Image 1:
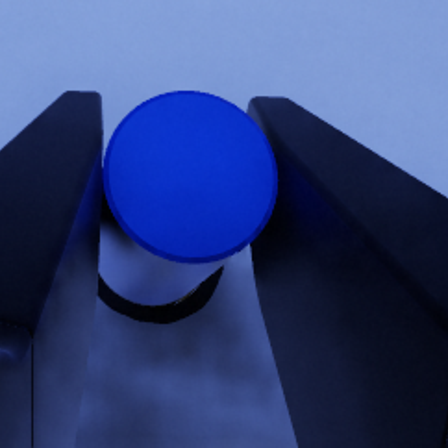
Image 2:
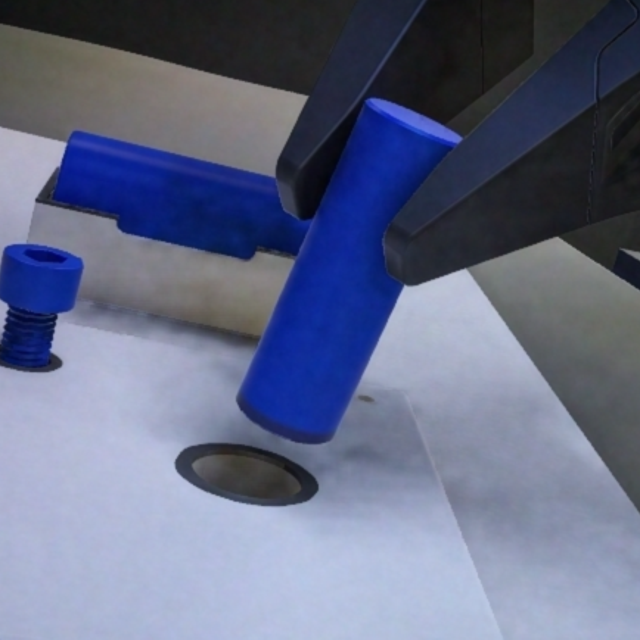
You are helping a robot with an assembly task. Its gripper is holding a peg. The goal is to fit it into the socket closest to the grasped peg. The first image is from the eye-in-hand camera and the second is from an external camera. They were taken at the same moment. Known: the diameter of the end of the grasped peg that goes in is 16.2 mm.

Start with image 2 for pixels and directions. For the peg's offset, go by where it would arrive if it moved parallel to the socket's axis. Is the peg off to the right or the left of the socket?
It's off to the right.
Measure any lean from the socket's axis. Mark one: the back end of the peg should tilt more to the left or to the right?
left
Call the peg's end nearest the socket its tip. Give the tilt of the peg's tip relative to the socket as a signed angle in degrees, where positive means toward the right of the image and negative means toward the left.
-9°
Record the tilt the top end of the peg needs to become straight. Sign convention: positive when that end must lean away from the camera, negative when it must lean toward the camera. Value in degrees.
2°
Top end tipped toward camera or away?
toward
